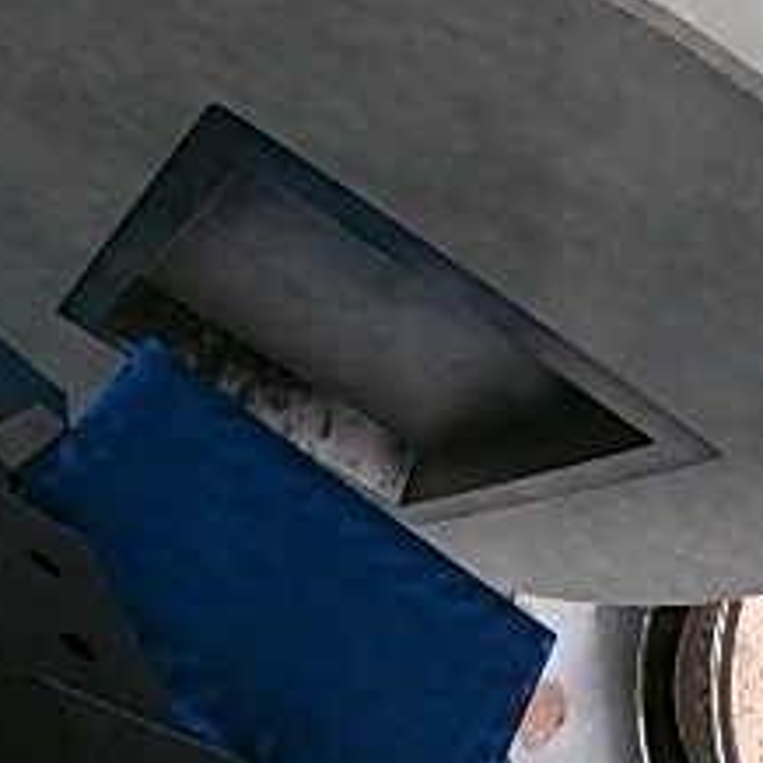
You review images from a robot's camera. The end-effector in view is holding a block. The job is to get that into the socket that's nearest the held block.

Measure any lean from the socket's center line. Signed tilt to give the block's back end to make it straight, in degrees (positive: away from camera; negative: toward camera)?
+10°

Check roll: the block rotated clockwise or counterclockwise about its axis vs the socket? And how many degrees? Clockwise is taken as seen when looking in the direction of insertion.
Counterclockwise, 6 deg

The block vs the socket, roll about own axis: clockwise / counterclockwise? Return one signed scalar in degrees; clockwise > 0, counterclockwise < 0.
-6

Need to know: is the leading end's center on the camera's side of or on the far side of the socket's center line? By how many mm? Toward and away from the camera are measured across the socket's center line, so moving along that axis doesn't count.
Far side, 10 mm

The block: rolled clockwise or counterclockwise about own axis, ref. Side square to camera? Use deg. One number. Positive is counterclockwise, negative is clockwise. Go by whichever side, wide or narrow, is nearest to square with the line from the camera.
-12

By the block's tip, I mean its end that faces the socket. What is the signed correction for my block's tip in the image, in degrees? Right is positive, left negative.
-6°

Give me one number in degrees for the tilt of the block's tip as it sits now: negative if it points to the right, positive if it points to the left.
-6°

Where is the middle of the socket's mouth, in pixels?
[343, 378]

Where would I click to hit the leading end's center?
[263, 559]

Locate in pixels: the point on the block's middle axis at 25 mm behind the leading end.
[172, 701]

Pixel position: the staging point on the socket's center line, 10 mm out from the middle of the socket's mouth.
[317, 437]

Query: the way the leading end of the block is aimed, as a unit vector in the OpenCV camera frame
[0.51, -0.62, 0.60]

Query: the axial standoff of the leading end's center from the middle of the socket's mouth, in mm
27 mm

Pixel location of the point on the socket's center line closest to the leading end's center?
[268, 543]

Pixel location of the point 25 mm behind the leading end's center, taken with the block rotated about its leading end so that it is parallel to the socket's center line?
[187, 715]

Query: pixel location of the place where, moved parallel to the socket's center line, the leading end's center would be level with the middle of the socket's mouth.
[334, 403]

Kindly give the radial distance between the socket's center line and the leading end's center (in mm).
10 mm
